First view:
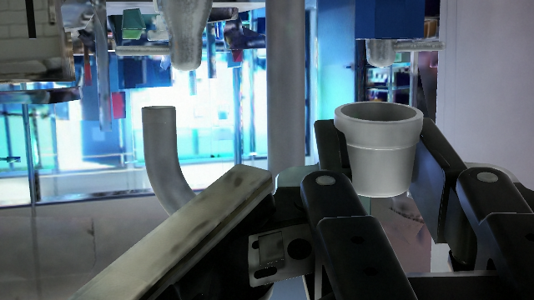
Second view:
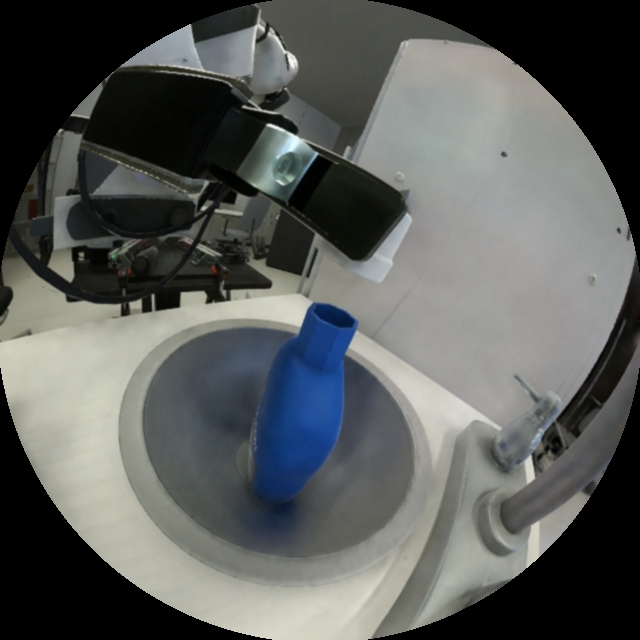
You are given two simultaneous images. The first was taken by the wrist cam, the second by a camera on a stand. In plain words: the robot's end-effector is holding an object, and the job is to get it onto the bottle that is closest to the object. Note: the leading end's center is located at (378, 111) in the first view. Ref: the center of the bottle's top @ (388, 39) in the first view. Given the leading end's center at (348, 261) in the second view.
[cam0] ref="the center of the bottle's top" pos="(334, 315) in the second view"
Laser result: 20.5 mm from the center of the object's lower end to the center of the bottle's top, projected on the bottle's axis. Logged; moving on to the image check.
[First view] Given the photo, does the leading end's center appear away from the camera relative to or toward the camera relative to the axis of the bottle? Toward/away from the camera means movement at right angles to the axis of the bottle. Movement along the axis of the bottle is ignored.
toward
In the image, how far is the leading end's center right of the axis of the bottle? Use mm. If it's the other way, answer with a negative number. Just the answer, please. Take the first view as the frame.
-2.5
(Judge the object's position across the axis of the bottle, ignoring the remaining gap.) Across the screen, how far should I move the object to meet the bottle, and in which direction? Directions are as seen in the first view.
2.5 mm to the right
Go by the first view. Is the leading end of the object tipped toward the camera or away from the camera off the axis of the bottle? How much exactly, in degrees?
toward, 9°
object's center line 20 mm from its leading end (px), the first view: (374, 175)
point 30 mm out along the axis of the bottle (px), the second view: (365, 237)
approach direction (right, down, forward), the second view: [-0.33, 0.85, 0.41]
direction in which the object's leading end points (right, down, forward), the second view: [-0.45, 0.77, 0.45]
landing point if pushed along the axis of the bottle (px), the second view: (327, 315)
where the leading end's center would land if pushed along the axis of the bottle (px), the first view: (379, 39)
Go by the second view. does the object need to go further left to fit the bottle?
no
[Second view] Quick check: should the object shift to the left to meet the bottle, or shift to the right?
It should shift to the right.
